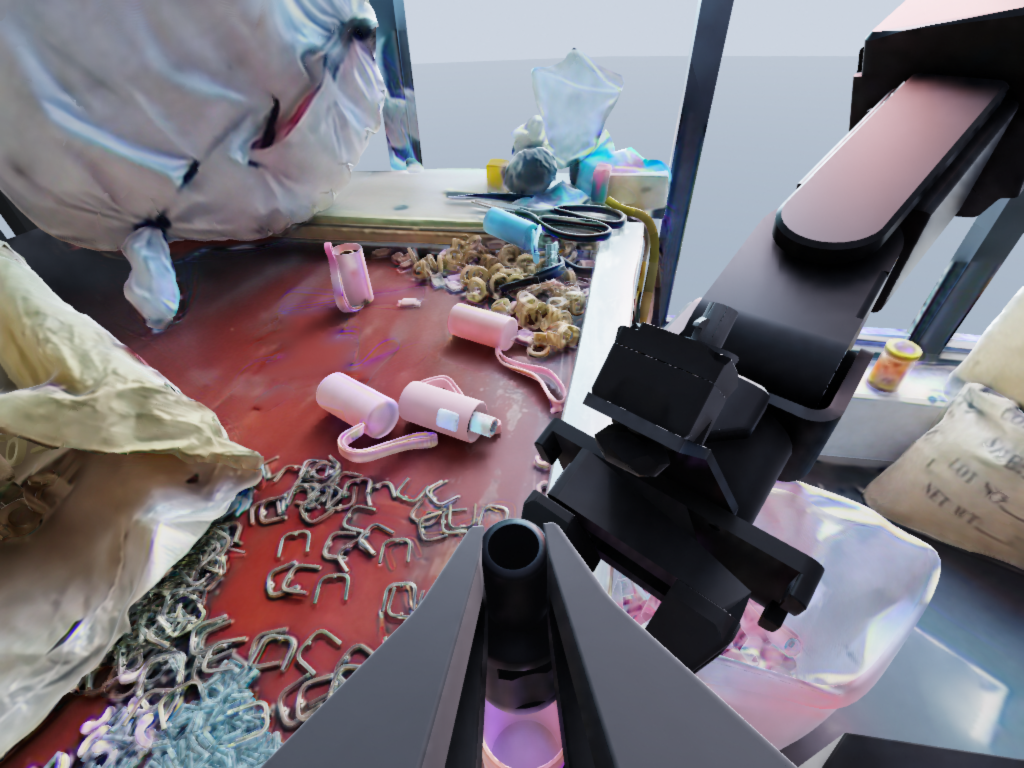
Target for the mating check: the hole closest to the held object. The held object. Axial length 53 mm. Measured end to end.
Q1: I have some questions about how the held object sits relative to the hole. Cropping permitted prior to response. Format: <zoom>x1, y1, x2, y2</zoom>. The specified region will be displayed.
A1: <zoom>340, 428, 680, 768</zoom>
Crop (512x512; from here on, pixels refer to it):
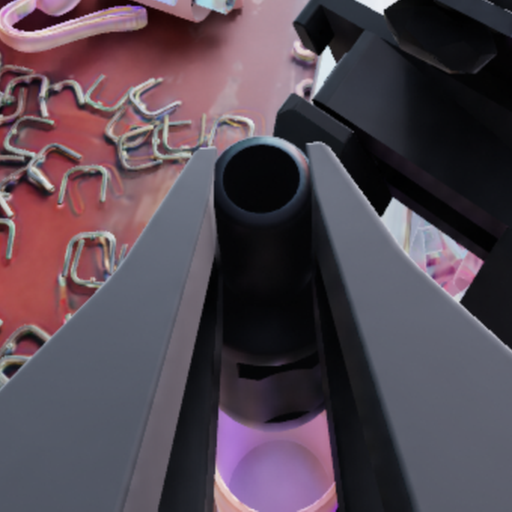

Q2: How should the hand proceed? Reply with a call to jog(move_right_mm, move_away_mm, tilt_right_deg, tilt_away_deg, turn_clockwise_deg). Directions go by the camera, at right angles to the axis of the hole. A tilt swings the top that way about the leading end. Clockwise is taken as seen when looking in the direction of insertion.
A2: jog(0.5, -3.8, 1, -1, 0)

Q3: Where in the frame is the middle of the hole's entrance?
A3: (277, 428)

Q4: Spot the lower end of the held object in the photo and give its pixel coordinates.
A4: (272, 345)

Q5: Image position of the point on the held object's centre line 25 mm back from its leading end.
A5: (268, 277)

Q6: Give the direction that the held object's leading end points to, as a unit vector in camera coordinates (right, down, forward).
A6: [0.04, 0.79, 0.62]

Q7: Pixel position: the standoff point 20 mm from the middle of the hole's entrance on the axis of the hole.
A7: (276, 392)

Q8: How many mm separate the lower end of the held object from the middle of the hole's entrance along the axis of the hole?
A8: 31 mm

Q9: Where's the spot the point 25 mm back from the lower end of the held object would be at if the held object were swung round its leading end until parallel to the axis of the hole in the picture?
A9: (270, 280)

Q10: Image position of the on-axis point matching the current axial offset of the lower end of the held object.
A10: (275, 368)

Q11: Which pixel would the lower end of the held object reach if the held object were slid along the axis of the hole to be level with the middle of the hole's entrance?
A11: (274, 406)

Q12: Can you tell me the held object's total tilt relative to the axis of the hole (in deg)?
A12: 1.3
